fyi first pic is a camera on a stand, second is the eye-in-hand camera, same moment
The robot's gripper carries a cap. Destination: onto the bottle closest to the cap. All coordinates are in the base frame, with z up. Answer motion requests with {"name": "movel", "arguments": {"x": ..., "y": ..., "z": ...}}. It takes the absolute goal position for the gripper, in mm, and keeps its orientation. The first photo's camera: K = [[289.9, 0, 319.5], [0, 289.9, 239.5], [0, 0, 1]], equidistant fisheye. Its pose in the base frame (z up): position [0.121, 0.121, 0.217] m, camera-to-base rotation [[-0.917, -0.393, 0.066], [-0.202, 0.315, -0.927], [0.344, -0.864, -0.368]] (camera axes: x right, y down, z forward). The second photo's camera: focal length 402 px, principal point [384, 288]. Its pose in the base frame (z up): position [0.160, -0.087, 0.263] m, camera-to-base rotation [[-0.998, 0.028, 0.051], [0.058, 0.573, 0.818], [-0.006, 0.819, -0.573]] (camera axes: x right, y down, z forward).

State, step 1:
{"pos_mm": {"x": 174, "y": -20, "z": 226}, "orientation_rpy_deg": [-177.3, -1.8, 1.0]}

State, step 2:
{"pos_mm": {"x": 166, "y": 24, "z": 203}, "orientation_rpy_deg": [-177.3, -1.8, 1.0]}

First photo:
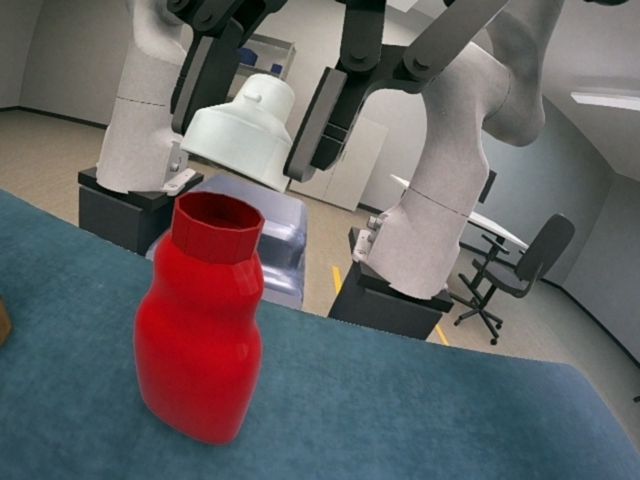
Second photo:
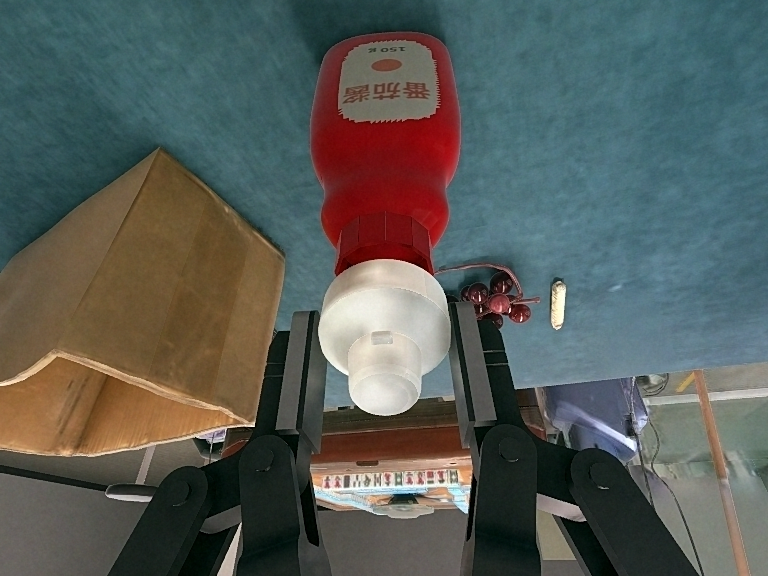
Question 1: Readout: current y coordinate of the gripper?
24 mm
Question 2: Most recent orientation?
[-177.3, -1.8, 1.0]
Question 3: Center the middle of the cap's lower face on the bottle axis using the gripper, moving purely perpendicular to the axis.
{"name": "movel", "arguments": {"x": 166, "y": 24, "z": 203}}
